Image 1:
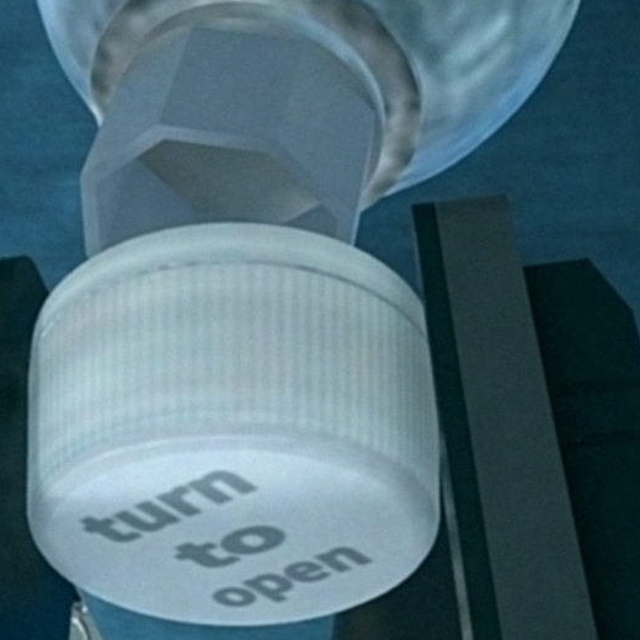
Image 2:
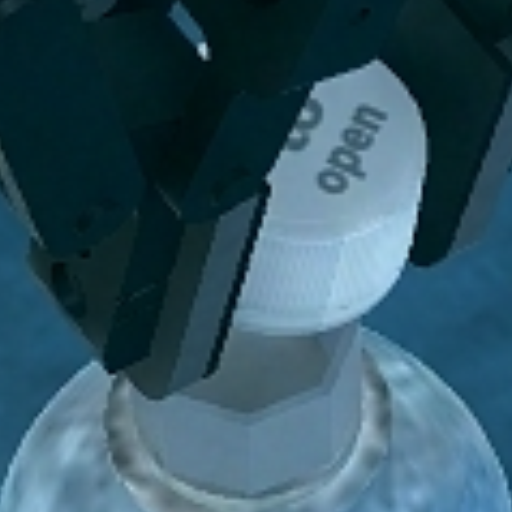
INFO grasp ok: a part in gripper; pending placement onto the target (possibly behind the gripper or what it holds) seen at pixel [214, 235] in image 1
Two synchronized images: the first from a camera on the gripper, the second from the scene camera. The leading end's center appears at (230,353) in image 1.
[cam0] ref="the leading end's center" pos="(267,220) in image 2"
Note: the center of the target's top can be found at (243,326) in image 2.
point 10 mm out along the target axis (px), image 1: (189,319)
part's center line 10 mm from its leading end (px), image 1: (230,462)
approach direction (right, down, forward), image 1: [0.25, -0.75, 0.62]
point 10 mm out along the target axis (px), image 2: (240,273)
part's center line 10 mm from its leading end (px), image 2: (283,164)
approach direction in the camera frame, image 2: [-0.03, 0.58, 0.81]
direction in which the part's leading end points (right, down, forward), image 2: [-0.23, 0.60, 0.77]
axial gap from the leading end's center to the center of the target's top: 15 mm
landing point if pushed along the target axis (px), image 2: (270,298)
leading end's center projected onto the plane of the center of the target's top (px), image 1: (263,225)
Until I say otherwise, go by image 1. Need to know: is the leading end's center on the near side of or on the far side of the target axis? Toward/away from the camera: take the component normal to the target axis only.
near side
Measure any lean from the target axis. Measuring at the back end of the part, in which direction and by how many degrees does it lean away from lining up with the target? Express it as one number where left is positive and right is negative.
-12°
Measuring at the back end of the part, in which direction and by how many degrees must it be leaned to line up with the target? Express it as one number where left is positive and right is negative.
+12°
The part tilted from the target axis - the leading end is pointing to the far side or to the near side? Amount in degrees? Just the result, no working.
1° to the near side
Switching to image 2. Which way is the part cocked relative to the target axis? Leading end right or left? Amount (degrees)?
12° left
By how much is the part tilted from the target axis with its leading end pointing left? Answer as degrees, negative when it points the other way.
12
